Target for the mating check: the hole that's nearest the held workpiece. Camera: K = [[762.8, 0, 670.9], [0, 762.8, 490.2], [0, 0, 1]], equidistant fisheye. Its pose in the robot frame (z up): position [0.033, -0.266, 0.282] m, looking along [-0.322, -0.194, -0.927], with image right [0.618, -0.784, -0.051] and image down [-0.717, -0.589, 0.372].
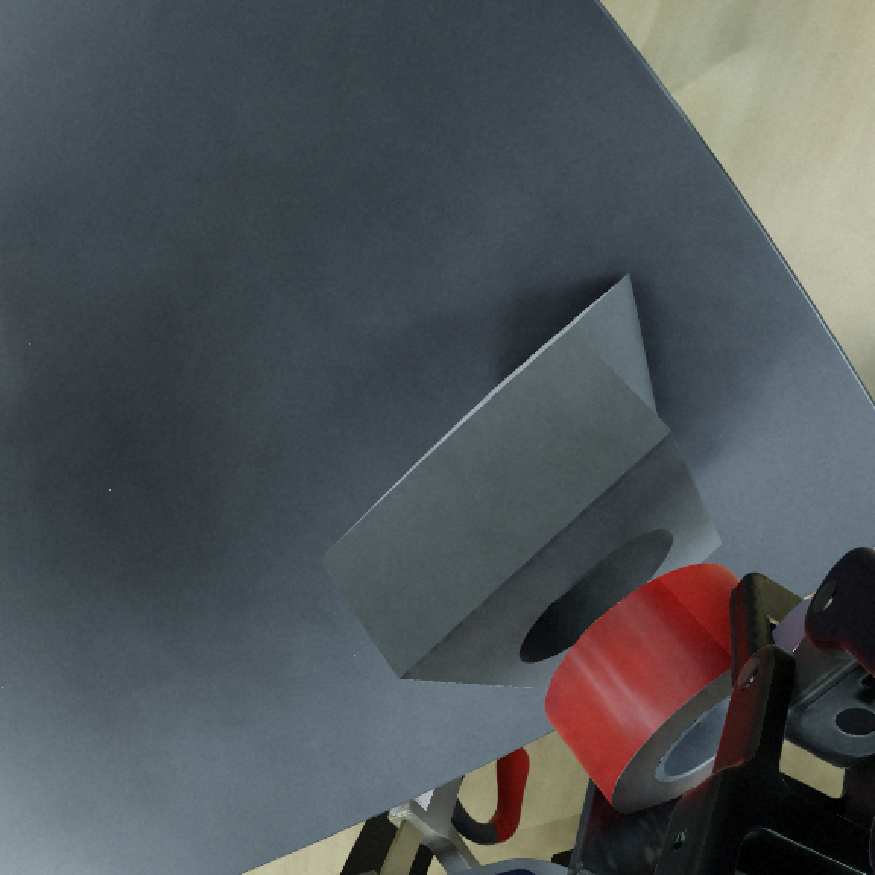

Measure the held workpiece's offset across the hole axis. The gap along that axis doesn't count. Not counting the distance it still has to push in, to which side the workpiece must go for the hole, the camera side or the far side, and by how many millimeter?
To the far side, 32.7 mm.
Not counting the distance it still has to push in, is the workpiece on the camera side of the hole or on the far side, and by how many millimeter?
On the camera side, 32.7 mm.
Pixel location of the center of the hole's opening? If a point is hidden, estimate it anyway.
(598, 598)
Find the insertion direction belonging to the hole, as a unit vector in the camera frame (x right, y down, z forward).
[-0.66, -0.70, 0.29]
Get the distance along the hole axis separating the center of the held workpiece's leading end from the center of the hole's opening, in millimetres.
24.5 mm
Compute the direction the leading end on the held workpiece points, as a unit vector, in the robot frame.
[-0.12, 0.72, -0.68]
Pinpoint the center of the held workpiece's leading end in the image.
(644, 652)
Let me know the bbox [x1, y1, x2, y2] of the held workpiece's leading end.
[544, 561, 735, 731]
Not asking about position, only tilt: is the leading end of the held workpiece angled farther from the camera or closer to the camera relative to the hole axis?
farther
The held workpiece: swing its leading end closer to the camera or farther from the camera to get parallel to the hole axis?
closer
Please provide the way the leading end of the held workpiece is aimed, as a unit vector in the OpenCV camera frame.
[-0.60, -0.59, 0.53]
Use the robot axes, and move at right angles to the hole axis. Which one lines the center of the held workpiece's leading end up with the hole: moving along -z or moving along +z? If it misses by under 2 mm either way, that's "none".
-z
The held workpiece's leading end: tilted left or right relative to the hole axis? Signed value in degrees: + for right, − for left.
+1
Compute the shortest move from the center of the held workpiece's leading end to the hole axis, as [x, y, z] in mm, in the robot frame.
[-16.1, -14.2, -24.7]
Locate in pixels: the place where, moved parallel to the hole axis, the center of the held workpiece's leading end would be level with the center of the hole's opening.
(574, 570)
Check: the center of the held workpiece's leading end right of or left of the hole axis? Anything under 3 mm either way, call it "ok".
ok
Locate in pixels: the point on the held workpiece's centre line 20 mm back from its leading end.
(702, 718)
